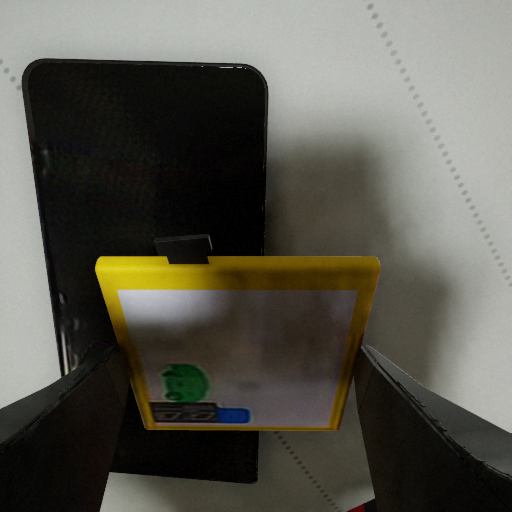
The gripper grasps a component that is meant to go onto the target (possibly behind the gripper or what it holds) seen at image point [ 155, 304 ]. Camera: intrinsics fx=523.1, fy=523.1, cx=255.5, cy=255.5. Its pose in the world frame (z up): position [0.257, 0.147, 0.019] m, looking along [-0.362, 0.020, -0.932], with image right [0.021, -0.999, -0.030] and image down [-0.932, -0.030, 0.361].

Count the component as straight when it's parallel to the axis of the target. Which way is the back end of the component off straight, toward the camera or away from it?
Away from the camera, by 24°.

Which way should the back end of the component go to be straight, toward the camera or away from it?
Toward the camera, by 24°.

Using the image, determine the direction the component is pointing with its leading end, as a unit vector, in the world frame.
[0.42, 0.03, -0.91]

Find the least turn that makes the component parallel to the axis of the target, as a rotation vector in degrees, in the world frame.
[-2, 25, 0]

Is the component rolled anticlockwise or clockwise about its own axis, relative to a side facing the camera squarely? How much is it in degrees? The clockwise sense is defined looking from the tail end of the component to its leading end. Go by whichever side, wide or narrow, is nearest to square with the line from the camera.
anticlockwise, 2°

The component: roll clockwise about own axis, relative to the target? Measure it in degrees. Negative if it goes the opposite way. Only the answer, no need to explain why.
-1

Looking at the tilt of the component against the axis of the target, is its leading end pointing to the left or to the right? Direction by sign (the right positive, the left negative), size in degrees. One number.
-8

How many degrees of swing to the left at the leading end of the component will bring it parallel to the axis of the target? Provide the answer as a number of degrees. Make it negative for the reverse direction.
-8
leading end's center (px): (240, 352)
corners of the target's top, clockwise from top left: (15, 56), (270, 62), (258, 484), (72, 477)
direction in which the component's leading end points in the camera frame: [0.01, -0.72, 0.70]
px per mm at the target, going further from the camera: 2.6
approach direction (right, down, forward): [0.03, -0.36, 0.93]

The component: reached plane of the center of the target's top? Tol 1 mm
no
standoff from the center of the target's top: 28.4 mm
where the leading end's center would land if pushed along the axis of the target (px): (245, 306)
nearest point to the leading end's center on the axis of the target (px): (134, 348)
